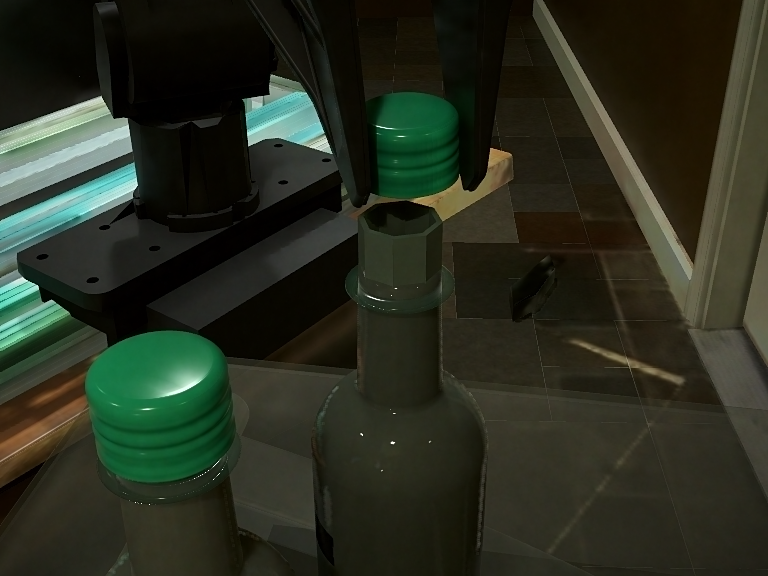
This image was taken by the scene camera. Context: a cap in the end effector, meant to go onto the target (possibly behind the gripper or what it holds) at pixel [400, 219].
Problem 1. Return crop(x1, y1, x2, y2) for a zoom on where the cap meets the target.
crop(280, 60, 490, 270)
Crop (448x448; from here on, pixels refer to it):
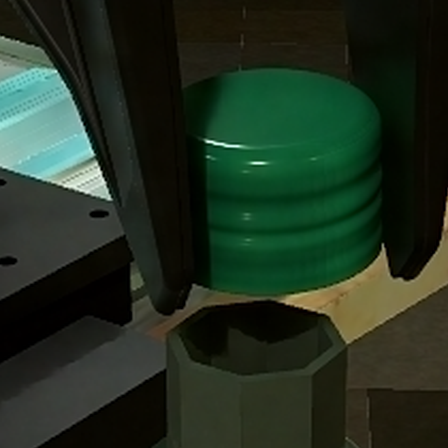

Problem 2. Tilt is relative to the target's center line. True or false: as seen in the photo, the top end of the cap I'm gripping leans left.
True

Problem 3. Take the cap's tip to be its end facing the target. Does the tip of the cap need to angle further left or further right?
Further left

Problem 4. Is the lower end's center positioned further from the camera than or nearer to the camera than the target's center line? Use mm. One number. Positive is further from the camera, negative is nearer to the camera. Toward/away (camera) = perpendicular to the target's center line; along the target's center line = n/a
+11

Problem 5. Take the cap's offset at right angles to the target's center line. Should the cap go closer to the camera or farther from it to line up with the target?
Closer
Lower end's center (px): (269, 243)

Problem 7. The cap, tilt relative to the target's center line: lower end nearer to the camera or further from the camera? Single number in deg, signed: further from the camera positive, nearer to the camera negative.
+3
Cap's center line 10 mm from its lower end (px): (267, 162)
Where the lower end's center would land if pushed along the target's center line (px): (269, 296)
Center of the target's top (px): (256, 339)
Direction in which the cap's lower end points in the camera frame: [0.04, 0.83, 0.56]
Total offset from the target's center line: 11 mm
